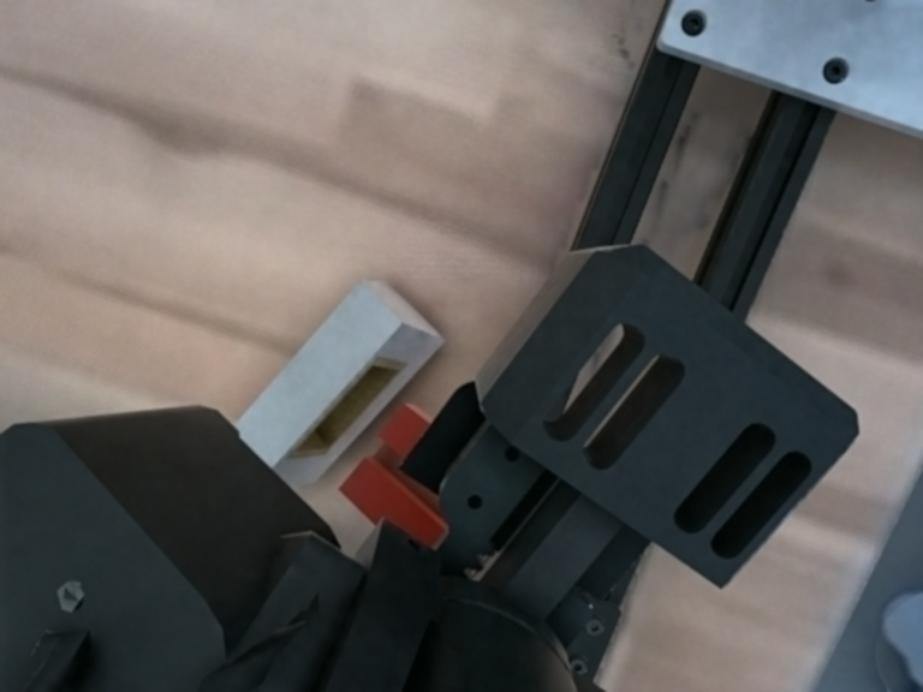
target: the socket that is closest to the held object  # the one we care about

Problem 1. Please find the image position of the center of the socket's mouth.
(349, 409)

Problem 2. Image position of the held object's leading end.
(377, 444)

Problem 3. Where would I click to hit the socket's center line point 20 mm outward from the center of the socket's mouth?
(380, 446)

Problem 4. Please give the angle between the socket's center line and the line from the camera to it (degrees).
68°

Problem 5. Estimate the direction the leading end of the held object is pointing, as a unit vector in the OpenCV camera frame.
[-0.77, -0.60, 0.23]

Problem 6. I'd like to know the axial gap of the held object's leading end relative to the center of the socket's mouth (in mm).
18 mm

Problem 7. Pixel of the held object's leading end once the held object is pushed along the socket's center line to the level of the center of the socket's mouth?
(348, 410)

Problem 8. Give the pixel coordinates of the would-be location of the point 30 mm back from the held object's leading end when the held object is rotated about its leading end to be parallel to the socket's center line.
(427, 503)

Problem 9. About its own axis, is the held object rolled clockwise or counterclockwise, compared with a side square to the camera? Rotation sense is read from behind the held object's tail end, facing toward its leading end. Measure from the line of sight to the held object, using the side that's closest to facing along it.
Counterclockwise

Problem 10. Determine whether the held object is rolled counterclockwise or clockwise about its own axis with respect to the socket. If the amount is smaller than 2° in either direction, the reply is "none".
Clockwise

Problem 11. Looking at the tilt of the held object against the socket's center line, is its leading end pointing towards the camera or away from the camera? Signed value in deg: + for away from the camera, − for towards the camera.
-3

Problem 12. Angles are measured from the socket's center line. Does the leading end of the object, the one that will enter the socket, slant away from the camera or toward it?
toward

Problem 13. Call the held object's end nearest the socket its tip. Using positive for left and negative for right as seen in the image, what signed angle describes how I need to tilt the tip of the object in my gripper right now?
-8°
